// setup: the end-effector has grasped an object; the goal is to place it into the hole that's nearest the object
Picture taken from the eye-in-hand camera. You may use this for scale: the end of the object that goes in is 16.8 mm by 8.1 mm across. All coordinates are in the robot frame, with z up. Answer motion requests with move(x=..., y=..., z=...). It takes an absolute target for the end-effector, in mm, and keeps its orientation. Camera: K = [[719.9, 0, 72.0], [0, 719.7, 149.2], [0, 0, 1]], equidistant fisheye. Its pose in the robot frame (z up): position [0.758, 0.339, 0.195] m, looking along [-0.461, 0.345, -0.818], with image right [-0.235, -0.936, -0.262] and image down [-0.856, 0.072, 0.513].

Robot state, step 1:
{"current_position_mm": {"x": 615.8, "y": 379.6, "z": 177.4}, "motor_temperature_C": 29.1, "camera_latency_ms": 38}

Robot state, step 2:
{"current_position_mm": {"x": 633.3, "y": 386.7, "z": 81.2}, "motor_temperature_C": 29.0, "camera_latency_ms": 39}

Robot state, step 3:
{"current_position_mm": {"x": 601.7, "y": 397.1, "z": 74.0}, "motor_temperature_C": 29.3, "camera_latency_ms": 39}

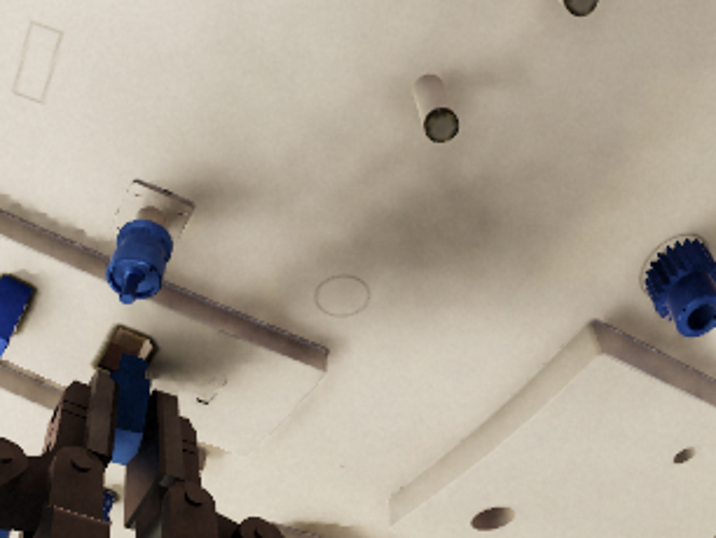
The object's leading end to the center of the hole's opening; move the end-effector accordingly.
move(x=605.4, y=398.8, z=71.0)

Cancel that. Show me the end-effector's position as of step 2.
{"x": 633.3, "y": 386.7, "z": 81.2}

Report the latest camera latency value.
39 ms
